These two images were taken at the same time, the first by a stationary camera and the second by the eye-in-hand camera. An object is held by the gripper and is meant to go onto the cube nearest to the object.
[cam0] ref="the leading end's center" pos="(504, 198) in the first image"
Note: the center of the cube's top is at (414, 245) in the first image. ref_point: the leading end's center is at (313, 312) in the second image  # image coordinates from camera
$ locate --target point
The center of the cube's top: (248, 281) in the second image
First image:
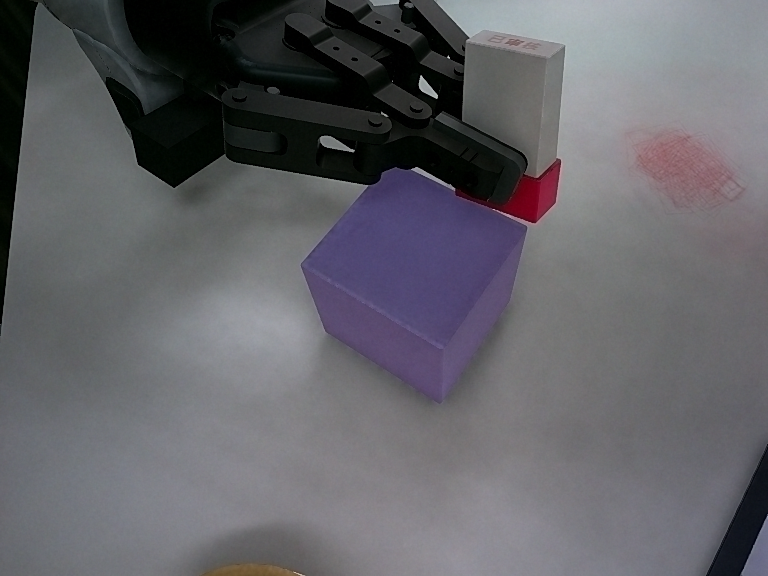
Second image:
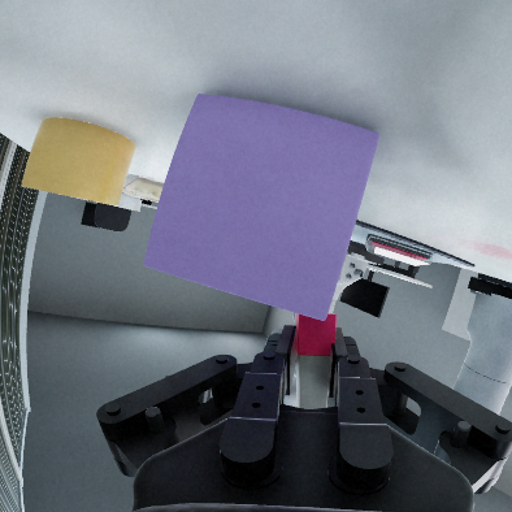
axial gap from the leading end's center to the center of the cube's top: 9.3 mm
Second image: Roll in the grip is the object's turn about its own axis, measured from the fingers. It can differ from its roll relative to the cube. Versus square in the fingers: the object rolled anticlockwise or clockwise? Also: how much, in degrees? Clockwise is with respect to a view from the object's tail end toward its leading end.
clockwise, 6°
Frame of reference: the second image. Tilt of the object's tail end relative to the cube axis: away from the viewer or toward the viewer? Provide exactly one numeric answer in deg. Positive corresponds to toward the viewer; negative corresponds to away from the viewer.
12
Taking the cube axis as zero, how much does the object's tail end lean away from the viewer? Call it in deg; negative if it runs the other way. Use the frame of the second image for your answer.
-12
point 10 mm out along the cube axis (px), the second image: (242, 303)
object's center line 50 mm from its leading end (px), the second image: (309, 404)
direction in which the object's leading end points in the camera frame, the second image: [0.04, -1.00, 0.07]
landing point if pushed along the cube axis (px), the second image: (319, 295)
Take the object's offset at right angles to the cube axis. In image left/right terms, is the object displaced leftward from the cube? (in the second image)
No
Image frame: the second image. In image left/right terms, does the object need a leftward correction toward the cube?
Yes
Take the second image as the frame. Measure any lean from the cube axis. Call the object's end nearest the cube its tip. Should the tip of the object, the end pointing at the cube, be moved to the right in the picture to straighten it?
Yes
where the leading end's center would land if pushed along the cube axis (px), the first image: (502, 212)
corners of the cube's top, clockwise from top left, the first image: (390, 158), (529, 225), (442, 350), (298, 264)
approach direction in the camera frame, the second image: [0.28, -0.95, -0.12]
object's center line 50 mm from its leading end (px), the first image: (511, 80)
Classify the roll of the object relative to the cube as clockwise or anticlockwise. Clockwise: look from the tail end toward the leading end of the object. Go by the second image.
clockwise
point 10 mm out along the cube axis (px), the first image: (413, 231)
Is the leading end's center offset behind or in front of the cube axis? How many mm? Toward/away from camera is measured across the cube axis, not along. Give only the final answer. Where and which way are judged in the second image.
behind, 21.2 mm
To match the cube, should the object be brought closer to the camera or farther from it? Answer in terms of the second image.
Closer
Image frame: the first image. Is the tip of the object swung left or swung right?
It's swung right.
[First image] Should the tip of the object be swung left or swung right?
It should be swung left.
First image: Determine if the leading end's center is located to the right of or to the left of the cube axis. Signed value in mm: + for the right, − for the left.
35.6
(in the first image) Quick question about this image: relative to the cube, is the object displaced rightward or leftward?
It's displaced rightward.
